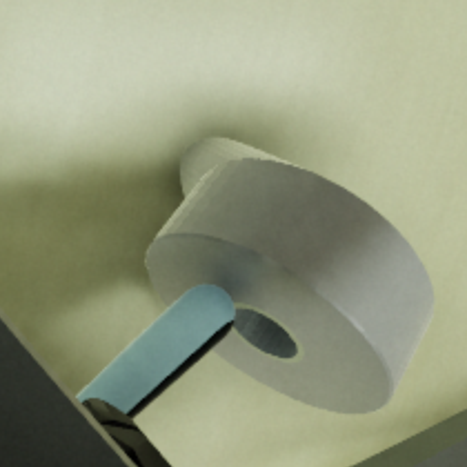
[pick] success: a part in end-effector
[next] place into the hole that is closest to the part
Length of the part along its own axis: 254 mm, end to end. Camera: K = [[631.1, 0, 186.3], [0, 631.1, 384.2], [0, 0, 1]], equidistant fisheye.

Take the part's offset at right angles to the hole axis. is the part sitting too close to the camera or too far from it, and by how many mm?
too close to the camera, 9.6 mm

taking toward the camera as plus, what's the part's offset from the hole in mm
+9.6 mm

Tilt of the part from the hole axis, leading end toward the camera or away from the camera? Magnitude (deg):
away, 2 degrees

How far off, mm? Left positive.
12.1 mm

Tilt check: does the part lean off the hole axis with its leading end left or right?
right

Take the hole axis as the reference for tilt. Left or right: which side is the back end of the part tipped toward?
Left

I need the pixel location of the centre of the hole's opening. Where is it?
(262, 334)

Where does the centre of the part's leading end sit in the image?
(225, 295)

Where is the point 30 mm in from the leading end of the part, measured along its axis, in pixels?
(127, 382)

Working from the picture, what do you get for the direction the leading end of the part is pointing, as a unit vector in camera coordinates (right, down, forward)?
[0.71, -0.65, 0.27]

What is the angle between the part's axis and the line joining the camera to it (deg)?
66 degrees

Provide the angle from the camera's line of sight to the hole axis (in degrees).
68 degrees

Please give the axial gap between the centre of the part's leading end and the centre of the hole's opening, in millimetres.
1.1 mm

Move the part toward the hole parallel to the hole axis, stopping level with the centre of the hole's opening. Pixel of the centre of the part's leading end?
(228, 291)

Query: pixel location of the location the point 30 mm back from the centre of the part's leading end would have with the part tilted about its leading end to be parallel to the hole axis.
(151, 404)

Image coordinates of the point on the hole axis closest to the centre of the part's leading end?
(260, 337)

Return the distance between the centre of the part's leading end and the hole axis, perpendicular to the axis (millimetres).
15.5 mm
